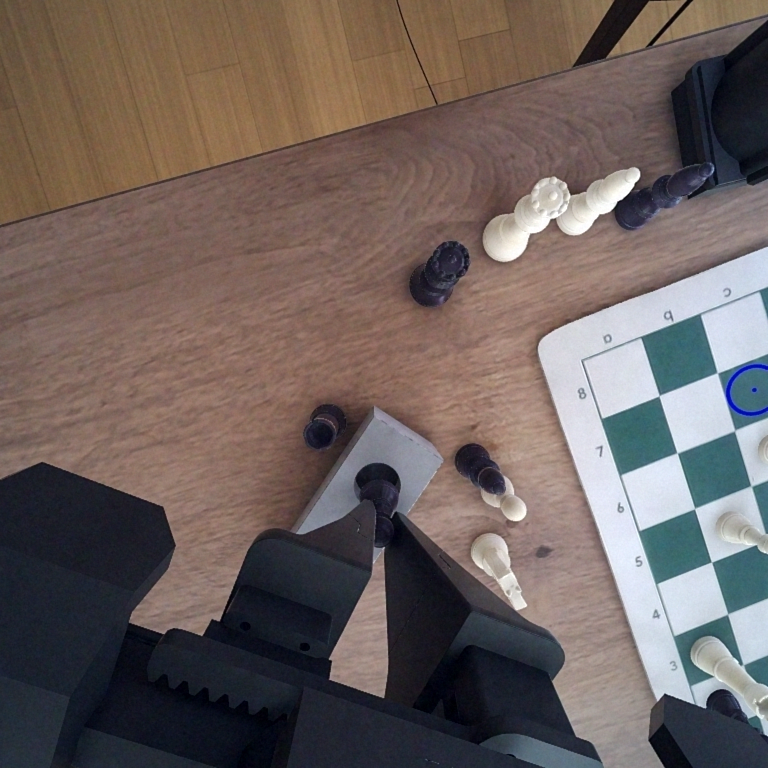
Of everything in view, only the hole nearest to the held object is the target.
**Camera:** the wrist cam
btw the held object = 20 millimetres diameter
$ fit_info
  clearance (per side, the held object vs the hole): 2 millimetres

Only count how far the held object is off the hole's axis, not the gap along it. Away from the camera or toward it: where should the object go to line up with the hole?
Toward it

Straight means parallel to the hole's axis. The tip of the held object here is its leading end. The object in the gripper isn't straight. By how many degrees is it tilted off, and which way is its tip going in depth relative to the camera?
9°, tip toward the camera

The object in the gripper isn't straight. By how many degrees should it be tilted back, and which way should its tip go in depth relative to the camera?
9°, tip away from the camera
